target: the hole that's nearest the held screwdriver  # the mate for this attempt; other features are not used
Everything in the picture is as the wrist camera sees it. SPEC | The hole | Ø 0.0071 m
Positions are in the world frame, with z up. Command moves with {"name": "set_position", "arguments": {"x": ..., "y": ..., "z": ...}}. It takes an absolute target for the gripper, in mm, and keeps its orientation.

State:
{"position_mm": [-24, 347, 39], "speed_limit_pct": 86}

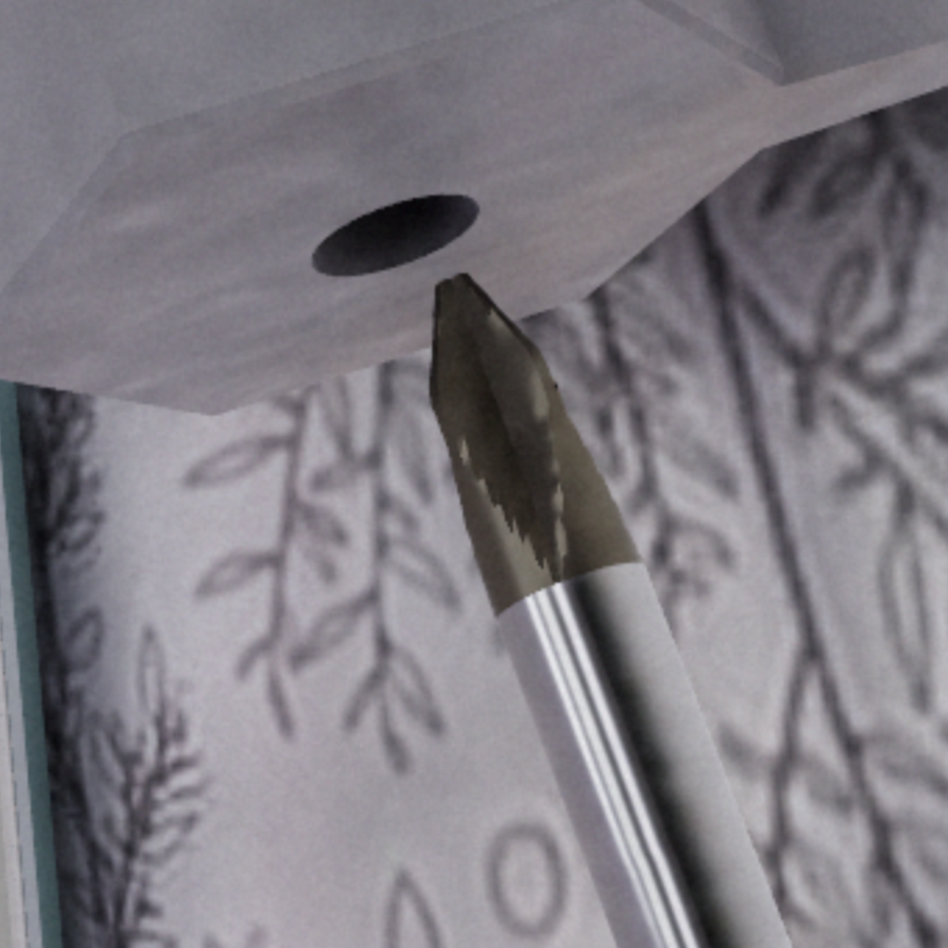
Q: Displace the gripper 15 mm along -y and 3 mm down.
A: {"name": "set_position", "arguments": {"x": -24, "y": 332, "z": 36}}
